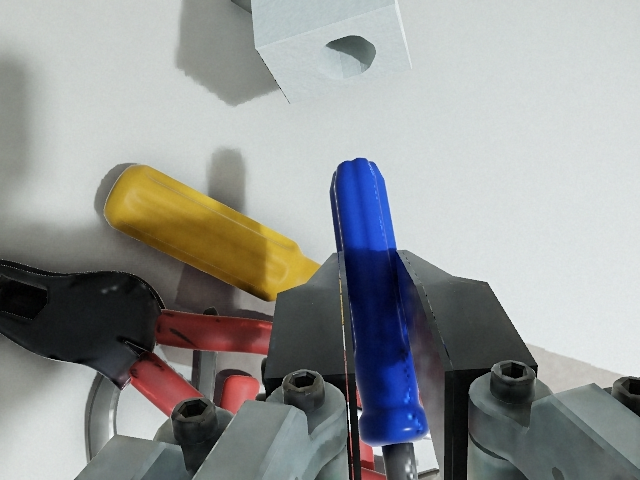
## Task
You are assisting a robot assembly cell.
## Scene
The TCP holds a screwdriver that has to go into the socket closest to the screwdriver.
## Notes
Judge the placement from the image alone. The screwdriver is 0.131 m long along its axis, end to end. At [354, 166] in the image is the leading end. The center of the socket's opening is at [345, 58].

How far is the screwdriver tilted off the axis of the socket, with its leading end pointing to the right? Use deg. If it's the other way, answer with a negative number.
0

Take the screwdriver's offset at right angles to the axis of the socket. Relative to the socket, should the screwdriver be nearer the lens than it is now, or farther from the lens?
Farther

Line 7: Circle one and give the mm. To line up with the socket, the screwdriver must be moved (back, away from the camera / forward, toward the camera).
Back, away from the camera, 2.1 mm

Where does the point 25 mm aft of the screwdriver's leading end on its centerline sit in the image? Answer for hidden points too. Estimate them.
[368, 257]

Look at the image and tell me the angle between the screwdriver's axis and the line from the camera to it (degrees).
60 degrees

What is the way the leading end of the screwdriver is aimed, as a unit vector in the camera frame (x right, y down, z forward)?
[-0.11, -0.91, 0.39]

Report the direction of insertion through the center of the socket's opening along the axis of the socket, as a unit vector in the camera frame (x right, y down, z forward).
[-0.11, -0.91, 0.40]

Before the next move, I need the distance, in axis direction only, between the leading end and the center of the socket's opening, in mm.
36.1 mm

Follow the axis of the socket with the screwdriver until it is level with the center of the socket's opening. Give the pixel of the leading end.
[336, 54]

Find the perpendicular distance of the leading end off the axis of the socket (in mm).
3.2 mm
